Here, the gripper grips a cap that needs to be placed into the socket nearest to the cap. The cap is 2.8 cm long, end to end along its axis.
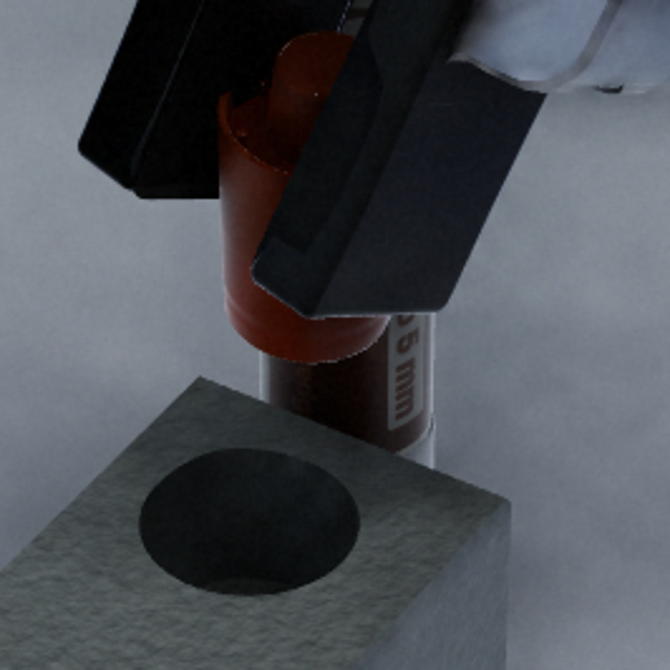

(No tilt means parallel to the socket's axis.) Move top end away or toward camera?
away
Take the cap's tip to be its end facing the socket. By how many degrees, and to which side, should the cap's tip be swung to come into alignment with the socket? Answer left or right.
4 degrees, right
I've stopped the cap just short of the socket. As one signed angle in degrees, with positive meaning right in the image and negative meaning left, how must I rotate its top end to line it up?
-4°
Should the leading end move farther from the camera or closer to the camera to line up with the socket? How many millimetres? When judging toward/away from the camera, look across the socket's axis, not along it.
farther, 2.0 mm
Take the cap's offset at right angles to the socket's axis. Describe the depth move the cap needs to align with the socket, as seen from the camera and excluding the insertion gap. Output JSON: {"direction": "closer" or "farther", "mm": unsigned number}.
{"direction": "farther", "mm": 2.0}
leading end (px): (307, 307)
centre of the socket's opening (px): (248, 520)
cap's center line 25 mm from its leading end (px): (325, 91)
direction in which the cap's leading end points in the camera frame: [-0.04, 0.67, 0.74]
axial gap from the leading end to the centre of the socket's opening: 26.8 mm
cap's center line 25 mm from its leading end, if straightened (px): (306, 77)
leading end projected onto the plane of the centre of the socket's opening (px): (308, 533)
